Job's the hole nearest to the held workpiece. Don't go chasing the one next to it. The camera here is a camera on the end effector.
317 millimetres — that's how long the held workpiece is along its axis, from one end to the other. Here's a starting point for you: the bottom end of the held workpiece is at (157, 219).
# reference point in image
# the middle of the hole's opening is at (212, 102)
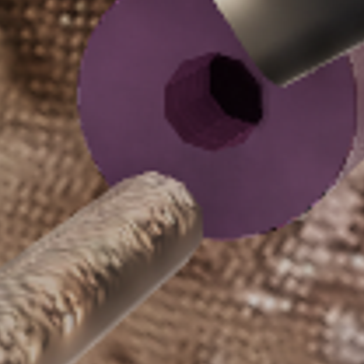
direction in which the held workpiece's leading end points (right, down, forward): [0.47, -0.13, 0.87]
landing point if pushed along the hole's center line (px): (205, 184)
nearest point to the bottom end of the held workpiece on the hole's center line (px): (164, 130)

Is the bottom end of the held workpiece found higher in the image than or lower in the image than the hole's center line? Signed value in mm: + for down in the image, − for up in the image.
+10.6

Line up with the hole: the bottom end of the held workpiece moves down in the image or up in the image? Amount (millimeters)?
up, 10.6 mm

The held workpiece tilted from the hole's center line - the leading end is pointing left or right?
right

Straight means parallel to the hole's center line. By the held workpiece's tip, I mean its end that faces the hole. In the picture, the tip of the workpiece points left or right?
right

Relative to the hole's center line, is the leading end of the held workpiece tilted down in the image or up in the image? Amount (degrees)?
up, 3°
